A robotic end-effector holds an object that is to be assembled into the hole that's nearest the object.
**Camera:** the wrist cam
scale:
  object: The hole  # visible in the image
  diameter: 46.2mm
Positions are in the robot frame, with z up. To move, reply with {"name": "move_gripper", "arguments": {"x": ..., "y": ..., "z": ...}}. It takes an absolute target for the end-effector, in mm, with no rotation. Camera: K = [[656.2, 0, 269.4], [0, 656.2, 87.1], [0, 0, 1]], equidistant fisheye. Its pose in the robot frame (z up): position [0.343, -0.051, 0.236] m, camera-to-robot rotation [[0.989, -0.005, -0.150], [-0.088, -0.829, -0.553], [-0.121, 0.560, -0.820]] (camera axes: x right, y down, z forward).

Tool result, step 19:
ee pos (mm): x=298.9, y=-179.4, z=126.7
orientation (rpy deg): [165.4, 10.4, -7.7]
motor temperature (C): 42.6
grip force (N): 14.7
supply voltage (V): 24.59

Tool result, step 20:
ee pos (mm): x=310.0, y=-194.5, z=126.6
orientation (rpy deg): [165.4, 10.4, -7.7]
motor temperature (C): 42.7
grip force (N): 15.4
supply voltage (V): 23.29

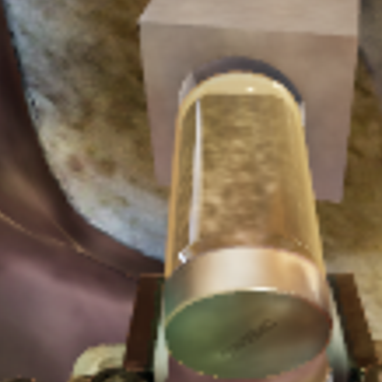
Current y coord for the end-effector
-194.5 mm
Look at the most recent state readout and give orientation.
[165.4, 10.4, -7.7]
